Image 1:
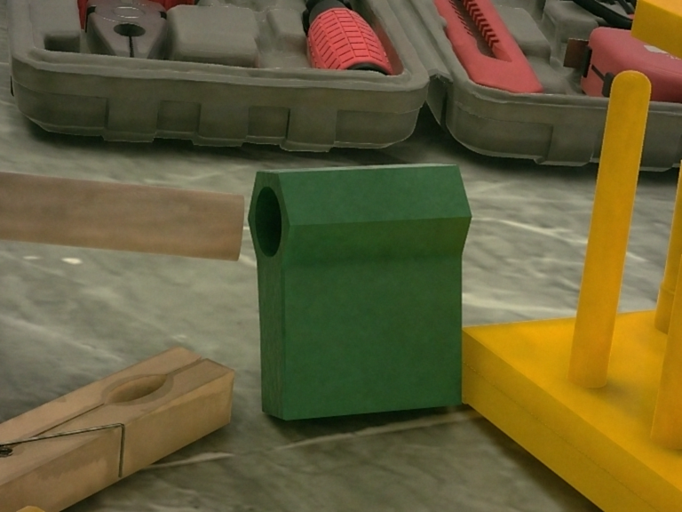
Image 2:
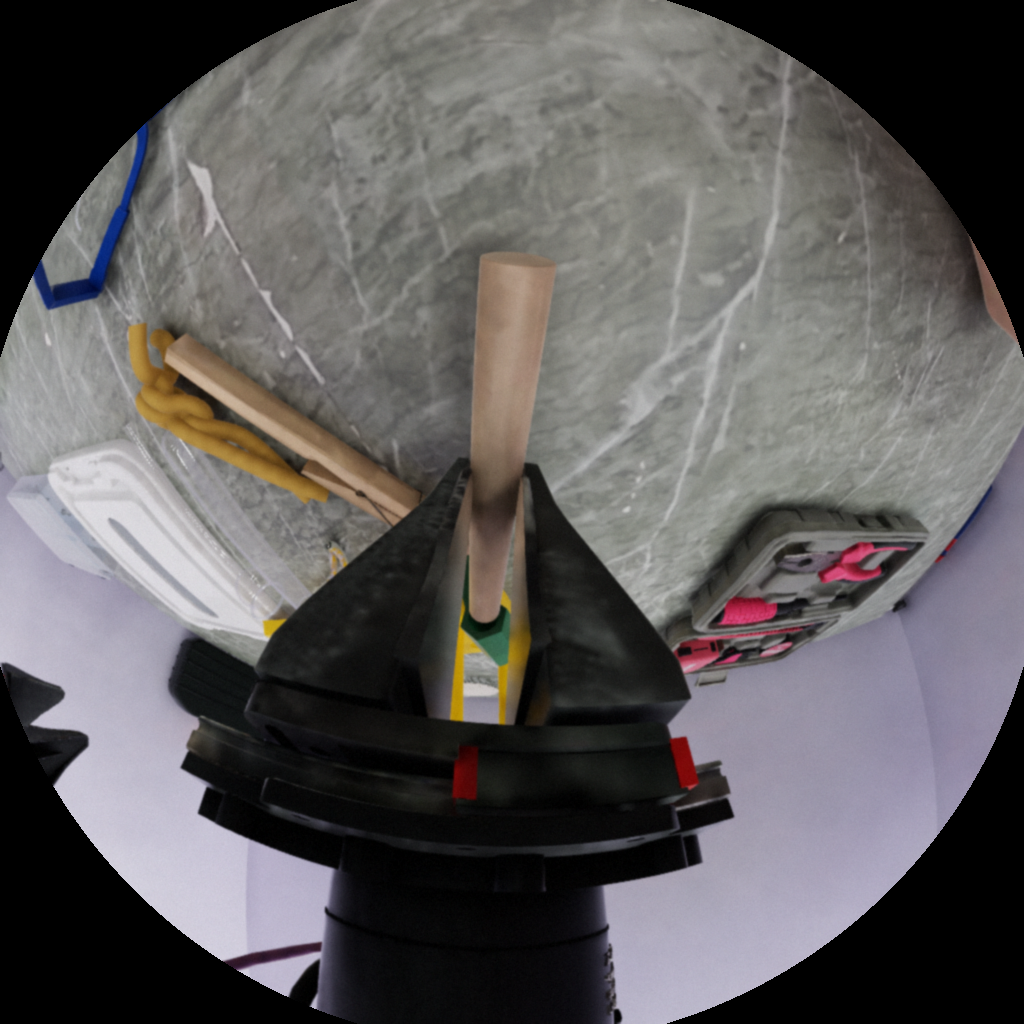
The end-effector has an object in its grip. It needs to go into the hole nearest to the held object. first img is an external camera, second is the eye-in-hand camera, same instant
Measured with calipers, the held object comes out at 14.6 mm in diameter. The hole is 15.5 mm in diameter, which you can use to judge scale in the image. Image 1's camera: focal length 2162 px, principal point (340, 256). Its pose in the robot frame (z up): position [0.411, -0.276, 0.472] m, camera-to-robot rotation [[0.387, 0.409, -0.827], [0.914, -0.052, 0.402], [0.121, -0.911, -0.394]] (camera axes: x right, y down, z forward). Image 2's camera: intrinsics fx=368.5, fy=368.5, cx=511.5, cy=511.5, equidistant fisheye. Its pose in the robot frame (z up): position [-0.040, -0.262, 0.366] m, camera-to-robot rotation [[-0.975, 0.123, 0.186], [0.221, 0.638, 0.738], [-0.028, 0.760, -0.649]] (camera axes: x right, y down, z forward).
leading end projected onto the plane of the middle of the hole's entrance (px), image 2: (487, 613)
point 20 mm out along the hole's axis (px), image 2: (470, 599)
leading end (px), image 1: (240, 228)

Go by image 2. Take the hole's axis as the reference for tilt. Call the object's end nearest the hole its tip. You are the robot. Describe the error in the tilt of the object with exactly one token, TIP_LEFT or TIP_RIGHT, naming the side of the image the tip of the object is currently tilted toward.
TIP_LEFT

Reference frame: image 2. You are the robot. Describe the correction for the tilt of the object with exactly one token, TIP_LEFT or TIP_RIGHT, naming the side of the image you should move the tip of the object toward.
TIP_RIGHT
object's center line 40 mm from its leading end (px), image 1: (55, 211)
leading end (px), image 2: (484, 609)

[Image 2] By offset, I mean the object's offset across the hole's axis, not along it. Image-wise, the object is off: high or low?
High

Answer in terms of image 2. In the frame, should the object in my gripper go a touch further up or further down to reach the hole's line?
down
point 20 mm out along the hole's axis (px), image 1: (181, 226)
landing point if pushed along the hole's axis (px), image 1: (263, 226)
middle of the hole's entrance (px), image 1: (268, 221)
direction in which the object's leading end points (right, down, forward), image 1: [0.99, 0.09, 0.12]
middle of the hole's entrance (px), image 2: (483, 617)
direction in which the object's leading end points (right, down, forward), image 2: [-0.10, 0.64, 0.77]
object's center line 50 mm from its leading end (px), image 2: (489, 552)

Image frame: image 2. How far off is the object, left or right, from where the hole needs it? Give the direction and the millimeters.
2.1 mm right

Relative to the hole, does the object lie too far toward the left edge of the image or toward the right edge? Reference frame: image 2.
It lies too far toward the right edge.

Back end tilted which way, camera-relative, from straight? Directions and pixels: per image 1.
Away from the camera.

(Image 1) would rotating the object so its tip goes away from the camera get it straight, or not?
yes
